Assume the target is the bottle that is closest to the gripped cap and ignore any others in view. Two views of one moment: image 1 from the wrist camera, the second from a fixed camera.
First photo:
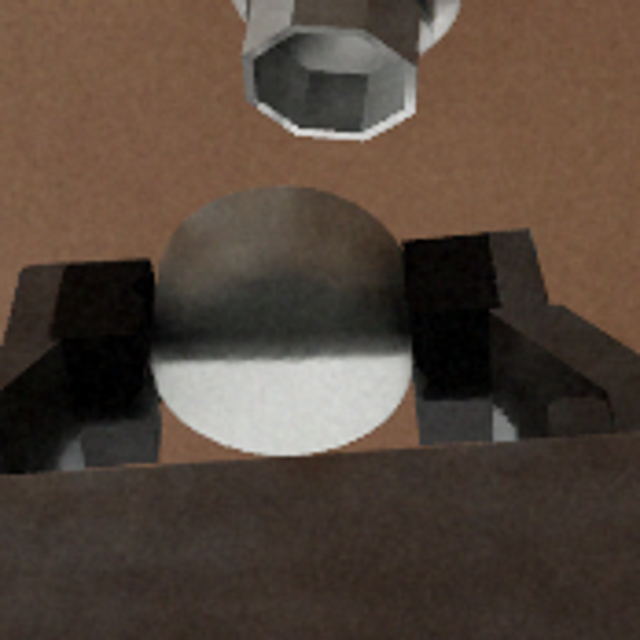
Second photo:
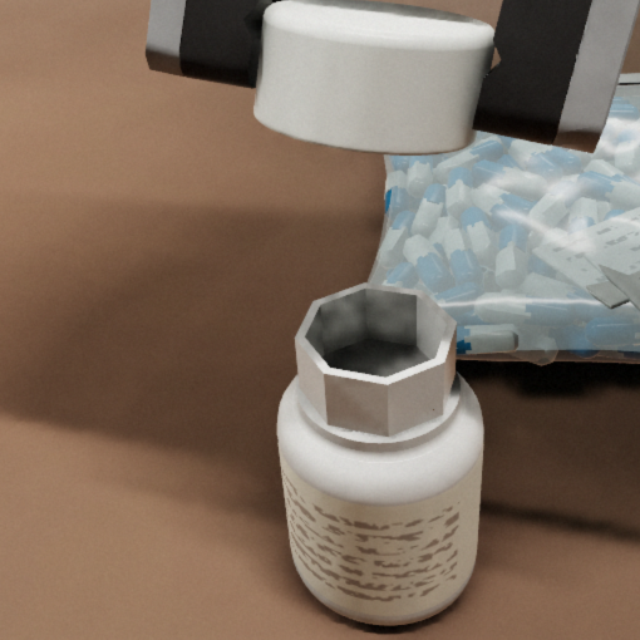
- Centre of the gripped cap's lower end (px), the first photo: x=283, y=282
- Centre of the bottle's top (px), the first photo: x=329, y=84
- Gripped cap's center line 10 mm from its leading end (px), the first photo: x=281, y=341
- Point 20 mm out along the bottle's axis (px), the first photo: x=311, y=208
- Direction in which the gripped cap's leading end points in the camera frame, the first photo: [0.03, -0.59, 0.81]
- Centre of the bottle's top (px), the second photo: x=375, y=330
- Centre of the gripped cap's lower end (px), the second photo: x=363, y=123
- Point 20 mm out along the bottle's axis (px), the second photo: x=371, y=219
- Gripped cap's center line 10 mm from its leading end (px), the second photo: x=374, y=48
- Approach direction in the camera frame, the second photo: [0.14, 0.80, 0.58]
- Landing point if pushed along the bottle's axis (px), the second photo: x=369, y=316
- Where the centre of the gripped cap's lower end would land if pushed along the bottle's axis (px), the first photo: x=316, y=68
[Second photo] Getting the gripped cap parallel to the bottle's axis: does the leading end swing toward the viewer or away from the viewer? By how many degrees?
13.1 degrees away
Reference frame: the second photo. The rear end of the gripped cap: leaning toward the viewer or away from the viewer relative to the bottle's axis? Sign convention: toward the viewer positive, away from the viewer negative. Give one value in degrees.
-13.1
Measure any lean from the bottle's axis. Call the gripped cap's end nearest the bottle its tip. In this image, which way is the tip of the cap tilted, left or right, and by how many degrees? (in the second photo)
Left, 10.3 degrees
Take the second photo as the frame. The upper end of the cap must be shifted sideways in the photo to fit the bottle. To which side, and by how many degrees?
Left, 10.3°
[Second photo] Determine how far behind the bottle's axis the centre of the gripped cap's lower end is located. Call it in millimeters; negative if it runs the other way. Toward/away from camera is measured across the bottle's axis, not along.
3.4
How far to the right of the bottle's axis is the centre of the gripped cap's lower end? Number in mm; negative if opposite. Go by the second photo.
-0.8
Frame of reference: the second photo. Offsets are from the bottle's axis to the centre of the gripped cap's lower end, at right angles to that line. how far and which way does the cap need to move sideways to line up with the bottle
0.8 mm right
